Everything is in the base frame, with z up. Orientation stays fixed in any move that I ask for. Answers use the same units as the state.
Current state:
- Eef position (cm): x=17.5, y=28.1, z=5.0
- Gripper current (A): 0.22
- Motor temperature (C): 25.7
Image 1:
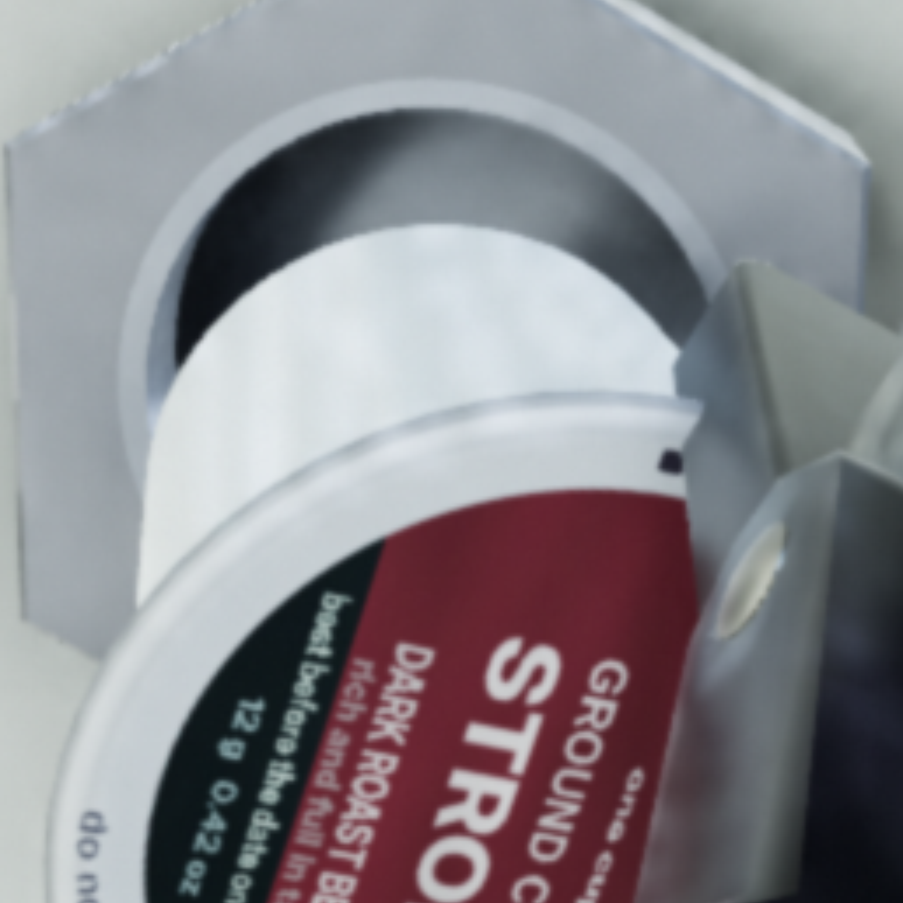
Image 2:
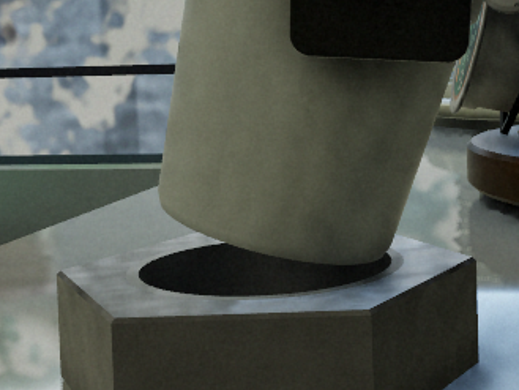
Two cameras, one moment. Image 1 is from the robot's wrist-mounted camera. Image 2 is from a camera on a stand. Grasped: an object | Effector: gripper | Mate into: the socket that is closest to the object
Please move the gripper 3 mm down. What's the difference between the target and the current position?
x=0.0, y=0.0, z=-0.3
